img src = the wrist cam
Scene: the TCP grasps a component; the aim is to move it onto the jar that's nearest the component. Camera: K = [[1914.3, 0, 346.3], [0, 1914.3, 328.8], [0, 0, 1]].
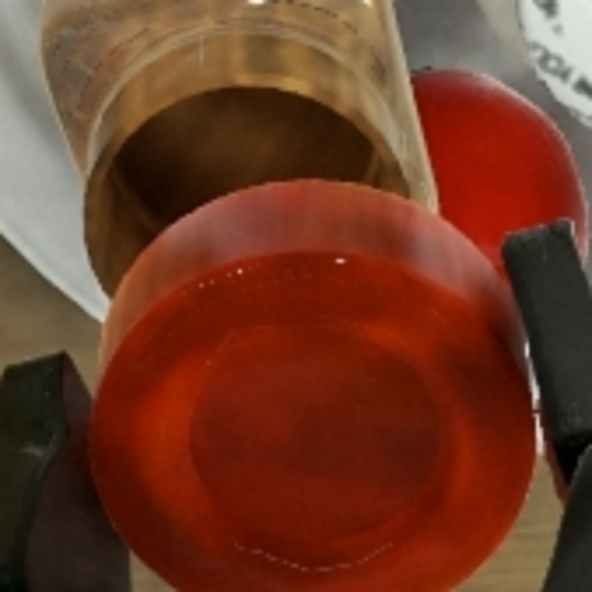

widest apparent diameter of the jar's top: 330 px
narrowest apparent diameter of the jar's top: 288 px
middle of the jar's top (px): (248, 227)
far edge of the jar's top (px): (258, 367)
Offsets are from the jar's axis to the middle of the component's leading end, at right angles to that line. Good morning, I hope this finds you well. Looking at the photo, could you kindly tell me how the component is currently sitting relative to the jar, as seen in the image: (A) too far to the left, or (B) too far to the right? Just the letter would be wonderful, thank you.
B
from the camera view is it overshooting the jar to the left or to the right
to the right
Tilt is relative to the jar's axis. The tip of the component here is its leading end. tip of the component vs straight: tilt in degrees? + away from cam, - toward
+2°
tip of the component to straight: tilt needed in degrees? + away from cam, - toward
-2°
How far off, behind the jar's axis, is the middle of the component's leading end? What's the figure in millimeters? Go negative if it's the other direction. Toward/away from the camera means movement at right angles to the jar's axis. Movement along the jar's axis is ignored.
5.9
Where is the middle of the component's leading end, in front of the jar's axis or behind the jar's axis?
behind
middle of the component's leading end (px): (313, 373)
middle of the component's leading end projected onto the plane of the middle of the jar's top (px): (304, 269)
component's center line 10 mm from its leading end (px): (313, 425)
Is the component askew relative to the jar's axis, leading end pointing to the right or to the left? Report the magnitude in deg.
2° right
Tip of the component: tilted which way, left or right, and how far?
2° to the right
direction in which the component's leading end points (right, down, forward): [-0.02, -0.49, 0.87]
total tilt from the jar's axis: 3°
